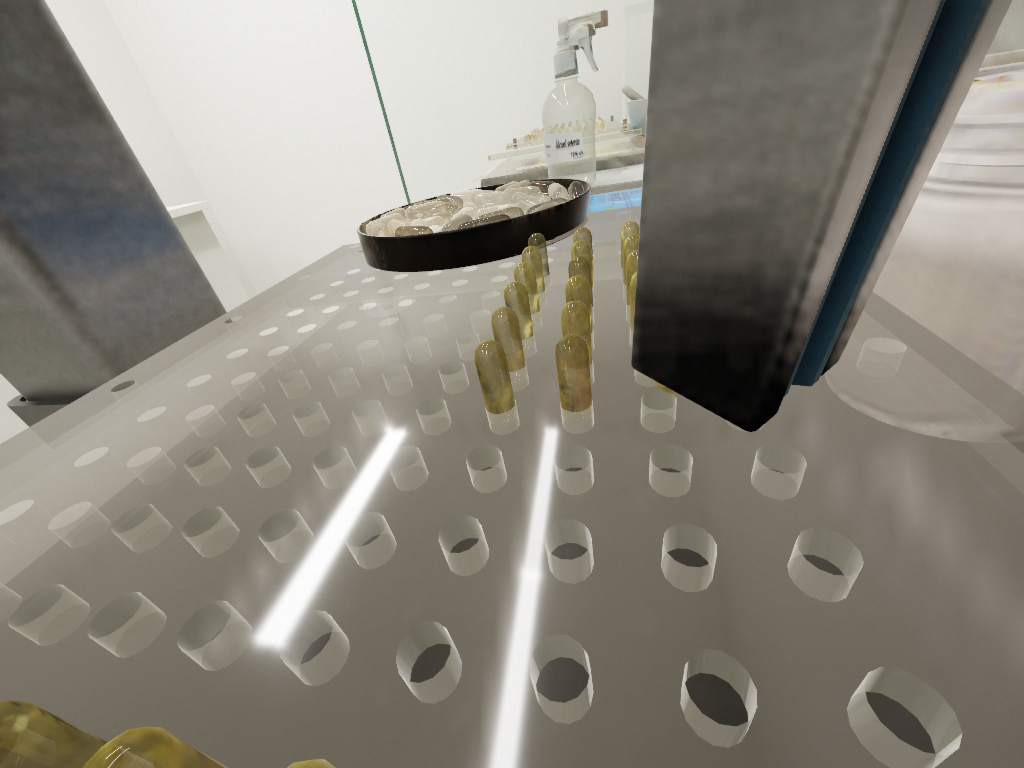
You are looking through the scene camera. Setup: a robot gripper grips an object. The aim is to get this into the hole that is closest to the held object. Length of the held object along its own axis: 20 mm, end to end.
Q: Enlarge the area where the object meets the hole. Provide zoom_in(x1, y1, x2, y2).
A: zoom_in(610, 340, 710, 440)
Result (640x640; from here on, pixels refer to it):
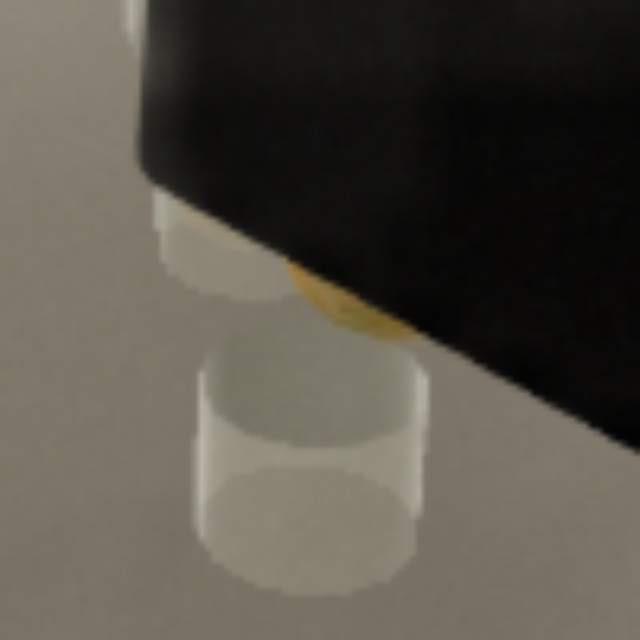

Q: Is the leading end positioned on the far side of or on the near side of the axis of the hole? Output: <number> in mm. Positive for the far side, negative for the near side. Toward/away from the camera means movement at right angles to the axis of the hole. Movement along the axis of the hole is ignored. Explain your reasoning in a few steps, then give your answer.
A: Leading end at [354, 299], hole at [312, 382]
Gap along the axis ≈ 3.9 mm
Pushed straight in, it lands at [348, 412]
Its miss has a component of 27.8 px to the near side
Scale that way ≈ 20.48 px/mm
Offset = 27.8 / 20.48 = 1.4 mm
Final answer: -1.4

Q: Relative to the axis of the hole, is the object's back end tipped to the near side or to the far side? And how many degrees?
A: near side, 14 degrees

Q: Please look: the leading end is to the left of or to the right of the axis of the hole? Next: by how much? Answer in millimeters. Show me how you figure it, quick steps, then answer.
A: Leading end at [354, 299], hole at [312, 382]
Gap along the axis ≈ 3.9 mm
Pushed straight in, it lands at [348, 412]
Its miss has a component of 37.4 px right
Scale that way ≈ 36.65 px/mm
Offset = 37.4 / 36.65 = 1.0 mm
Final answer: right, 1.0 mm

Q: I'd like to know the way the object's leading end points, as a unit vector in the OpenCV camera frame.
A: [-0.09, 0.61, 0.79]

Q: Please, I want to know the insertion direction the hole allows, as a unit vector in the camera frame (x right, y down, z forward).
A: [0.16, 0.83, 0.54]

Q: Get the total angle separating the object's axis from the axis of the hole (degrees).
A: 24 degrees
